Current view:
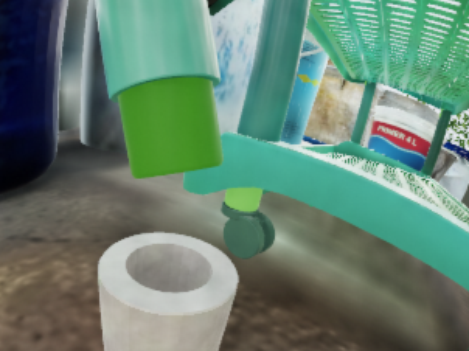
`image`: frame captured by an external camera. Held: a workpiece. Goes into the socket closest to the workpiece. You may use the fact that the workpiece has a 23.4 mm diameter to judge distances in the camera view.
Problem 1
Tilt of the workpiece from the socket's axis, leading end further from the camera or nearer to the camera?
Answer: nearer
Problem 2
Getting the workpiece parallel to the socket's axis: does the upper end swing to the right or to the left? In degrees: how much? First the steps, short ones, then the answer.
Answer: Leading end at (178, 170)
30 mm back along its center line: (157, 41)
If it were straight, that would be at (199, 33)
The difference has a component of 42.4 px to the left
At about 5.0 px/mm, that's 42.4 / 5.0 = 8.5 mm
Its upper end leans asin(8.5 / 30) = 16° that way, so its leading end points to the right
So: right, 16°
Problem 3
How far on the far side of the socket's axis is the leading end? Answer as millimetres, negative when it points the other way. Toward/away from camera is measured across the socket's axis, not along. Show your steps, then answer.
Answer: Leading end at (178, 170), socket at (169, 265)
Gap along the axis ≈ 28.2 mm
Pushed straight in, it lands at (165, 276)
Its miss has a component of 11.5 px nearer to the camera
Scale that way ≈ 2.11 px/mm
Offset = 11.5 / 2.11 = 5.5 mm
So: -5.5
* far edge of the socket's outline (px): (171, 243)
